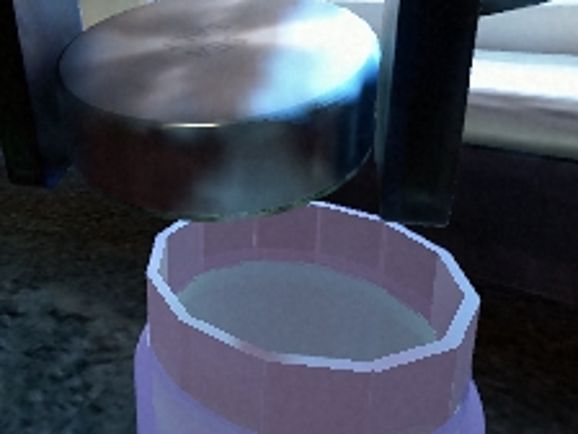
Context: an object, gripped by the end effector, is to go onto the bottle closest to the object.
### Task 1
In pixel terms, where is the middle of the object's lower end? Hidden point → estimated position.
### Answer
x=212, y=126
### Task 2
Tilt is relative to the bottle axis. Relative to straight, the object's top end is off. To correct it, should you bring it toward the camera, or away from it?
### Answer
away
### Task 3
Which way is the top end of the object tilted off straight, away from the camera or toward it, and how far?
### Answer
Toward the camera, 14 degrees
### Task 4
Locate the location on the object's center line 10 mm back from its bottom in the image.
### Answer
x=208, y=67
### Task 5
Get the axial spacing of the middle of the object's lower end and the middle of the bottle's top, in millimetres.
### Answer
13 mm
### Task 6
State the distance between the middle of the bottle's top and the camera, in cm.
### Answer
7.9 cm
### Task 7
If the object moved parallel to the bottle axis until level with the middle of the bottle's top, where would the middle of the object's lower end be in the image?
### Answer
x=212, y=202
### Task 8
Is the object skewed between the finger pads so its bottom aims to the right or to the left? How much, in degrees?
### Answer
Left, 1 deg
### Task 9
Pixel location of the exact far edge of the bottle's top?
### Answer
x=290, y=198
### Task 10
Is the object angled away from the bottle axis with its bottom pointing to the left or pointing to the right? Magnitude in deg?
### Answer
Right, 3 deg
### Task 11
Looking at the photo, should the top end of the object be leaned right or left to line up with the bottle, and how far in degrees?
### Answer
Right, 3°
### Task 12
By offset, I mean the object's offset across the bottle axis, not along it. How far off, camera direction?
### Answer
16 mm too far from the camera.
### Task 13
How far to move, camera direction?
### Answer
16 mm toward the camera.
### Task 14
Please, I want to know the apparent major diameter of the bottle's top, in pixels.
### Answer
331 px
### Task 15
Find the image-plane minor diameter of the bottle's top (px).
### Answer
165 px
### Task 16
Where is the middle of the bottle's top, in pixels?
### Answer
x=298, y=262
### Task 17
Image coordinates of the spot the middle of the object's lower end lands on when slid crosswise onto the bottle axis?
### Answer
x=302, y=169
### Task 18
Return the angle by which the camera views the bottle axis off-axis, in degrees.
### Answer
60 deg
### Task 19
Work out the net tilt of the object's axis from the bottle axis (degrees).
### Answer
15 deg
